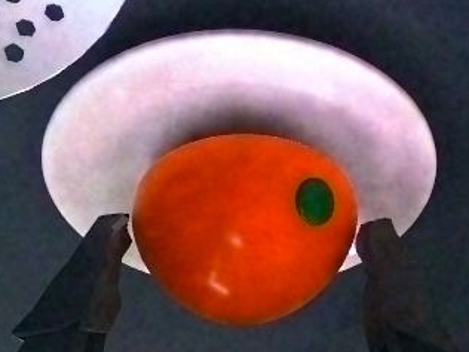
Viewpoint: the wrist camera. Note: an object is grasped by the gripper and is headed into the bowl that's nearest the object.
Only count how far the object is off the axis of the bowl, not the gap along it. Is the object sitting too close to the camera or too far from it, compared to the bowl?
Too far

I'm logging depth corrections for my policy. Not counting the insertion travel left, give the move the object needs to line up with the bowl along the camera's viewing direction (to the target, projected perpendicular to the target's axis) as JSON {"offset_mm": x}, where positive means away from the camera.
{"offset_mm": -4}

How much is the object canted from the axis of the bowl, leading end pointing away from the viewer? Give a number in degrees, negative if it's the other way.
1.4
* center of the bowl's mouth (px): (245, 194)
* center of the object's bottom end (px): (247, 211)
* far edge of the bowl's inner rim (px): (241, 284)
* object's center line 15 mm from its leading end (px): (245, 262)
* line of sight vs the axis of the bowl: 52.0°
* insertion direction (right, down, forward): [-0.06, -0.67, 0.74]
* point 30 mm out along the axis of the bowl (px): (240, 303)
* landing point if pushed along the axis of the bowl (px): (247, 202)
